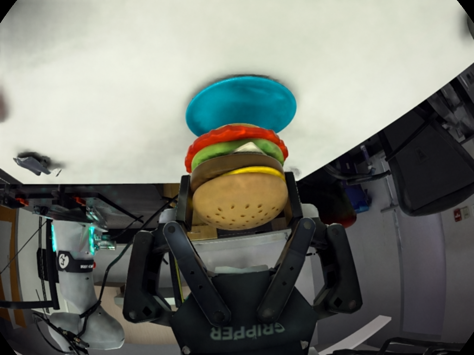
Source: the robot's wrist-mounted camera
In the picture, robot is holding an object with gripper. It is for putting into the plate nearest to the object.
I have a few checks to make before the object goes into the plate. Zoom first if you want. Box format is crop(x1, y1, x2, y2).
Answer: crop(100, 50, 330, 280)
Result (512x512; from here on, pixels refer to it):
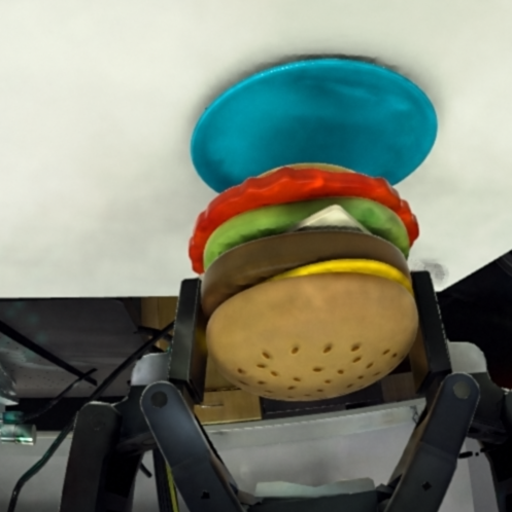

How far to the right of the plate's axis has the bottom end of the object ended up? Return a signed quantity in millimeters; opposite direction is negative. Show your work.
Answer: Leading end at [300, 218], plate at [315, 151]
Gap along the axis ≈ 29.7 mm
Pushed straight in, it lands at [291, 155]
Its miss has a component of 23.9 px to the left
Scale that way ≈ 2.47 px/mm
Offset = 23.9 / 2.47 = 9.7 mm
Answer: -9.7

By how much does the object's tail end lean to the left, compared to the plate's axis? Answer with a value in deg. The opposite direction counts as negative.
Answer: -1

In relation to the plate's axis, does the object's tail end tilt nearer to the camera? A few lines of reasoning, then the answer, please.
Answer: If it were straight, the object would be seen about 63° from end-on
It's seen about 53° from end-on
Its tail end leans 63 - 53 = 10° nearer to the camera, so its leading end points further from the camera
Answer: yes

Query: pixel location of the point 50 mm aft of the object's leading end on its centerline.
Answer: [319, 344]

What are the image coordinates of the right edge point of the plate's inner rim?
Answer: [429, 137]

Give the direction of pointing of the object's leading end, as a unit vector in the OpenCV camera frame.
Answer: [-0.12, -0.87, 0.48]

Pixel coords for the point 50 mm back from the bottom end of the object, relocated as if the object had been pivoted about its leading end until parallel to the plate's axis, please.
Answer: [319, 351]

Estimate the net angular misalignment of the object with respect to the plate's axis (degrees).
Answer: 10 deg

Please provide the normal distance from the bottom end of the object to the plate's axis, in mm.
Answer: 9.6 mm
